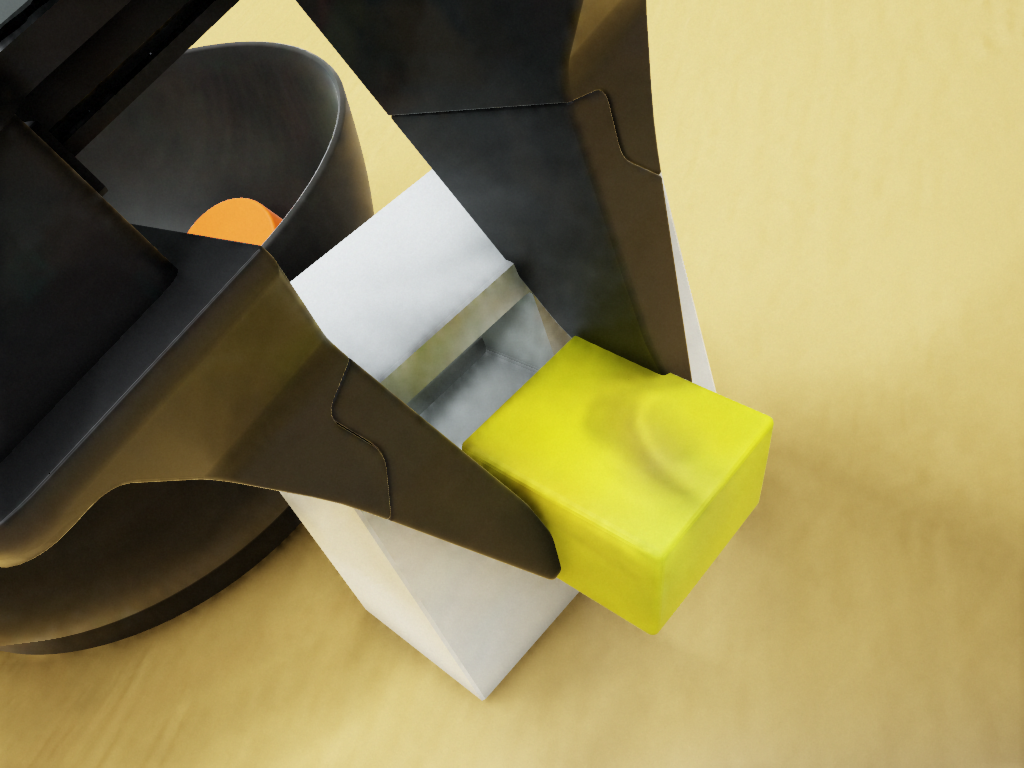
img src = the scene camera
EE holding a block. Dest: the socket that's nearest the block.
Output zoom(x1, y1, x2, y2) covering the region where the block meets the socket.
zoom(230, 170, 800, 740)
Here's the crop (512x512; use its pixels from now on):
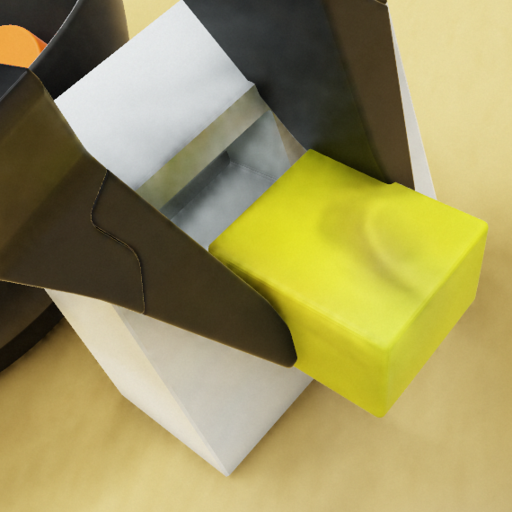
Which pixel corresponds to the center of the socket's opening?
(229, 204)
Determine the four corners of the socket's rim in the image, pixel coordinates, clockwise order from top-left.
(145, 222), (269, 107), (301, 188), (189, 300)
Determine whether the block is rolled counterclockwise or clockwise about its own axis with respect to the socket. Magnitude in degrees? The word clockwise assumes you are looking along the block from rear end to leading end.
6° clockwise
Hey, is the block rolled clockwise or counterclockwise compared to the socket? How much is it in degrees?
6° clockwise
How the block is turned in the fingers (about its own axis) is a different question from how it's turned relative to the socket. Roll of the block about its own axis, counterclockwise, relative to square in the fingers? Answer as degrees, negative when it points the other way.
-16
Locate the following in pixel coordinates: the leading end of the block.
(264, 229)
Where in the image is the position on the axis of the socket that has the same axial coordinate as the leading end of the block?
(253, 215)
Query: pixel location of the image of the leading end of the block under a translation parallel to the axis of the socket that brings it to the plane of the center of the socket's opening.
(240, 218)
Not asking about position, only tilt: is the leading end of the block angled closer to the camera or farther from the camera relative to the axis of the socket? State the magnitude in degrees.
11° closer
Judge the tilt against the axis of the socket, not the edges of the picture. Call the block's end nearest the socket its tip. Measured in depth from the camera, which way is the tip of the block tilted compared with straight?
Toward the camera
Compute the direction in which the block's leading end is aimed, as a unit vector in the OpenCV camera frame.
[-0.77, -0.39, 0.51]
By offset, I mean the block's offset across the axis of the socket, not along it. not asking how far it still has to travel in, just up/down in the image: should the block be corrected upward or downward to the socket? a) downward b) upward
b
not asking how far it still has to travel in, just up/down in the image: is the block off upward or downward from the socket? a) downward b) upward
a
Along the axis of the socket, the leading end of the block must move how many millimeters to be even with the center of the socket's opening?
6 mm
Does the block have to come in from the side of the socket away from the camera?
Yes
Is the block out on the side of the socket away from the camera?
Yes
